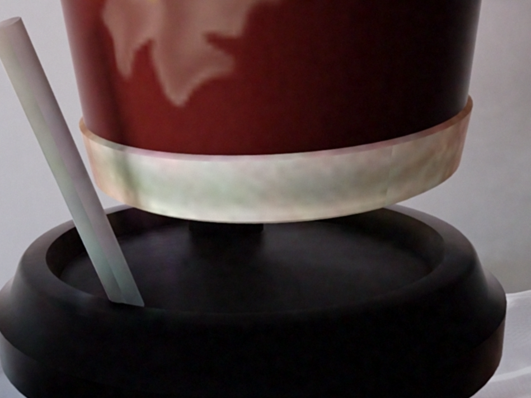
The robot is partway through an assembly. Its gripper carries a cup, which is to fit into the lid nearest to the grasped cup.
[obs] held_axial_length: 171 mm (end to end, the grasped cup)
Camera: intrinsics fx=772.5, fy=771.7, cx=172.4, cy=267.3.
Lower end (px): x=270, y=159
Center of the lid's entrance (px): x=241, y=242
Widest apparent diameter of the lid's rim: 395 px
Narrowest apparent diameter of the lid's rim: 124 px
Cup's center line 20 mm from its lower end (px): x=267, y=45
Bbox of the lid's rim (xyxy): [48, 194, 443, 318]
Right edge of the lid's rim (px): x=439, y=238
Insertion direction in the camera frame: [0.05, 0.94, 0.33]
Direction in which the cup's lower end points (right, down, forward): [0.08, 0.91, 0.42]
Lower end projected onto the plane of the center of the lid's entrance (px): x=271, y=238
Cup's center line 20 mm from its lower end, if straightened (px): x=269, y=43

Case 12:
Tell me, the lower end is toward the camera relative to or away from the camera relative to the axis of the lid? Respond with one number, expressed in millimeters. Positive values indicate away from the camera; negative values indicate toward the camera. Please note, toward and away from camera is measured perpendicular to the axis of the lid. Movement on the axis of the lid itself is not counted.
2

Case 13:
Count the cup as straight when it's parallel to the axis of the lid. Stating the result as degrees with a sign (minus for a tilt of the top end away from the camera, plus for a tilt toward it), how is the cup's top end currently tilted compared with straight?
+5.3°
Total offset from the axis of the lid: 6 mm
